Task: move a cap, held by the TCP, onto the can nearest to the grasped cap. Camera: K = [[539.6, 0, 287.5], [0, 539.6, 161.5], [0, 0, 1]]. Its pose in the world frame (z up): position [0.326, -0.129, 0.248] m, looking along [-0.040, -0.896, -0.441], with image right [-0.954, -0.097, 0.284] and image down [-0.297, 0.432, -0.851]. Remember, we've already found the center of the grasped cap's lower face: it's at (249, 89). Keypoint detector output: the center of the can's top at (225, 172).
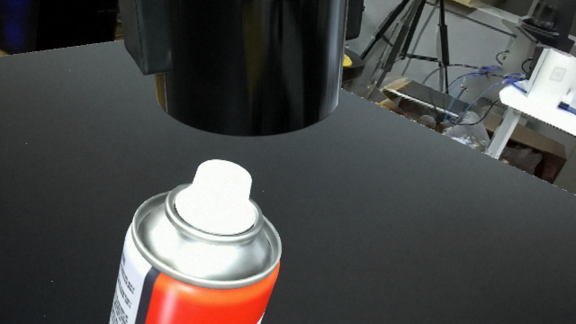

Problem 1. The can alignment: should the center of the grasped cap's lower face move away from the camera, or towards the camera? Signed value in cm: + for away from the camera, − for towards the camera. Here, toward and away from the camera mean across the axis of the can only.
0.00
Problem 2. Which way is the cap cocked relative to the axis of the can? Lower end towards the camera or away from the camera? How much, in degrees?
away, 7.9°
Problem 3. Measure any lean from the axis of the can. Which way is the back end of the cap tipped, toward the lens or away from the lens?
Toward the lens
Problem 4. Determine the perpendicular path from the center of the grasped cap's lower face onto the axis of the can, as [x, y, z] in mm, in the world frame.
[0.2, 0.0, 0.0]
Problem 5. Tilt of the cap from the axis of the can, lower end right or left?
right
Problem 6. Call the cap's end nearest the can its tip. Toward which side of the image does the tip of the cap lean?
Right
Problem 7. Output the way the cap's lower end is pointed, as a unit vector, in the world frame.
[-0.23, -0.15, -0.96]
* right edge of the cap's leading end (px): (340, 95)
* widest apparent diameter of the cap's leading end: 183 px
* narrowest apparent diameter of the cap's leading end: 85 px
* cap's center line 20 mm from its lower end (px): (249, 22)
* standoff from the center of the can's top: 2.89 cm
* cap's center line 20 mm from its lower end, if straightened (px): (267, 22)
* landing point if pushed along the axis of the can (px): (226, 172)
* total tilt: 16.0°
